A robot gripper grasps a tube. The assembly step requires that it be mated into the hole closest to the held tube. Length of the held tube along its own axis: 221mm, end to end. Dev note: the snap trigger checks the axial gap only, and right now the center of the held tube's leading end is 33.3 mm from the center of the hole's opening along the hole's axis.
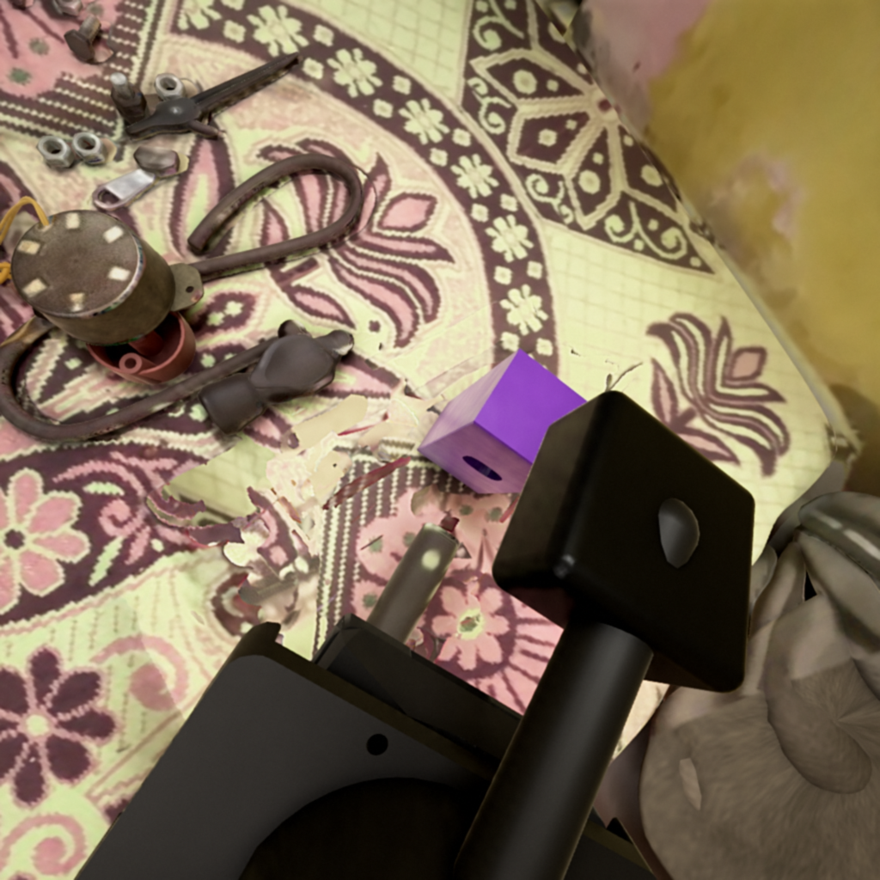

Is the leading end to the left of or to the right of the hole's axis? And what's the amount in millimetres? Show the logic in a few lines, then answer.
Leading end at x=443, y=531, hole at x=482, y=468
Gap along the axis ≈ 33.3 mm
Pushed straight in, it lands at x=480, y=471
Its miss has a component of 0.2 px to the left
Scale that way ≈ 2.15 px/mm
Offset = 0.2 / 2.15 = 0.1 mm
Answer: Left, 0.1 mm
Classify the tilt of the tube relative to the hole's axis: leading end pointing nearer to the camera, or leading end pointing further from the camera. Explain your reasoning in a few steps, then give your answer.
If it were straight, the tube would be seen about 85° from end-on
It's seen about 81° from end-on
Its rear end leans 85 - 81 = 4° nearer to the camera, so its leading end points further from the camera
Answer: Further
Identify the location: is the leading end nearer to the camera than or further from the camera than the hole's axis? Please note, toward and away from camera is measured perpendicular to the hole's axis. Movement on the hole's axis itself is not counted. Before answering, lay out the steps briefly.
Leading end at x=443, y=531, hole at x=482, y=468
Gap along the axis ≈ 33.3 mm
Pushed straight in, it lands at x=480, y=471
Its miss has a component of 3.0 px further from the camera
Scale that way ≈ 0.53 px/mm
Offset = 3.0 / 0.53 = 5.7 mm
Answer: Further
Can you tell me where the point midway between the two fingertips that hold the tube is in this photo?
x=373, y=647
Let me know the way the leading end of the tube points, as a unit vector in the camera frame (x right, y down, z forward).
[0.50, -0.80, 0.33]
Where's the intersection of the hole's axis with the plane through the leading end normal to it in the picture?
x=444, y=530
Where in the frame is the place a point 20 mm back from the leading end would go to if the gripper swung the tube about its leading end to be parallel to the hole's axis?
x=419, y=570
